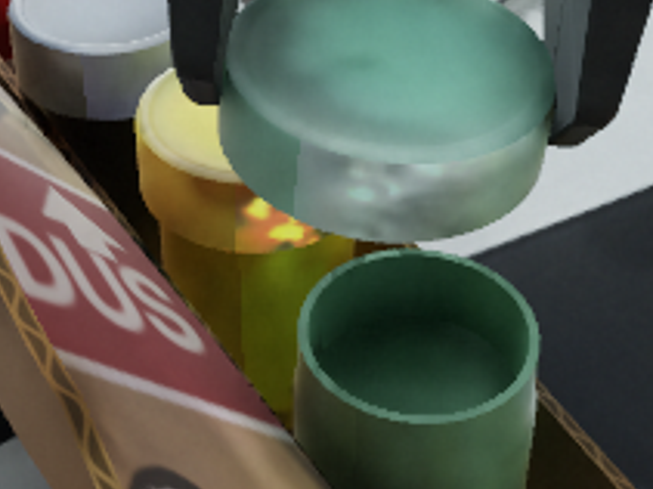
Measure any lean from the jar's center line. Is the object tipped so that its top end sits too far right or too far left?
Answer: right
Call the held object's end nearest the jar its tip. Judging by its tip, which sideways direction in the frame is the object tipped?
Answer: Left
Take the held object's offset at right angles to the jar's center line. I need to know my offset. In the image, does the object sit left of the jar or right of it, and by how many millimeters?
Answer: Left of it, 4.8 mm
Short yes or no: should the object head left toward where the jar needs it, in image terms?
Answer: No
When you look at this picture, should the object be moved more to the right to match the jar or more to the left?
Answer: right
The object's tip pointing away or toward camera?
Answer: away
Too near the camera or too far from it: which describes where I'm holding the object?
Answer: Too near the camera.
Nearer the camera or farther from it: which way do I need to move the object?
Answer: Farther from it.
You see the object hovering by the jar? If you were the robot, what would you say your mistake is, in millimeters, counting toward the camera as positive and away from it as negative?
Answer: +0.9 mm
